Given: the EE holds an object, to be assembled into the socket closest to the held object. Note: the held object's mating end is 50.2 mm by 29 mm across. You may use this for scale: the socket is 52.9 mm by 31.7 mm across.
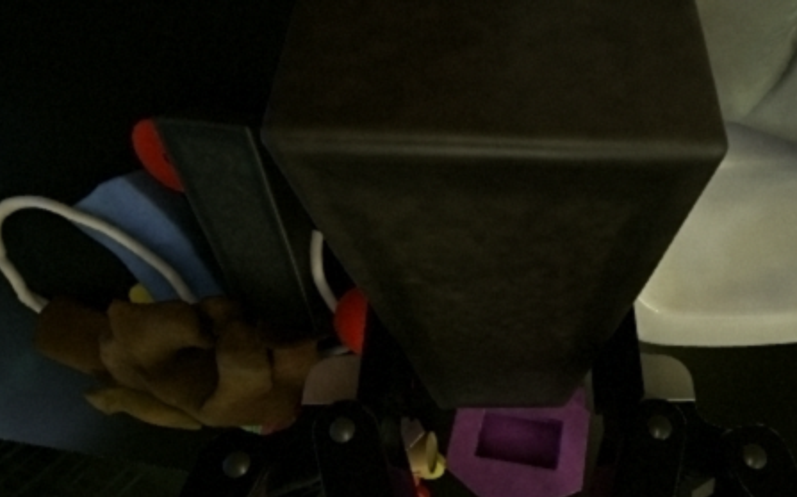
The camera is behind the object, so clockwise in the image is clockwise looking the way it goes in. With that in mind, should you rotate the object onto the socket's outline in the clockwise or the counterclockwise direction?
Rotate it in the clockwise direction.
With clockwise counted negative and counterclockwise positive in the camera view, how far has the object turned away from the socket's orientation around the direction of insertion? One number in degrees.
+10°
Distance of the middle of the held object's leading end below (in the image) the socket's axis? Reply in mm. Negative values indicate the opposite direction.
-8.1
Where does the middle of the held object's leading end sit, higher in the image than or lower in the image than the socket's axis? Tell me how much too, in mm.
Higher, 8.1 mm
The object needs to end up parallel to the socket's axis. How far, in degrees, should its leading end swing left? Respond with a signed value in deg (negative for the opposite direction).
0
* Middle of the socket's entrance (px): x=519, y=437
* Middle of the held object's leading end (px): x=503, y=373
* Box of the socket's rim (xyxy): [473, 406, 563, 470]
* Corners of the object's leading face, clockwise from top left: x=442, y=341, x=562, y=340, x=566, y=408, x=439, y=409
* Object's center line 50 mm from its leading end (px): x=503, y=321
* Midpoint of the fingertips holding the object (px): x=503, y=261
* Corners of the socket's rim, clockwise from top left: x=483, y=406, x=563, y=420, x=557, y=470, x=473, y=455
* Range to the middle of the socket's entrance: 26.2 cm
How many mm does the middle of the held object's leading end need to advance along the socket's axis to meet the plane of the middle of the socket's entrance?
Unclear from nearly end-on: probably 94 to 121 mm. A look from the side would help.
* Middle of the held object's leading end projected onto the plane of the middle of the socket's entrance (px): x=502, y=424
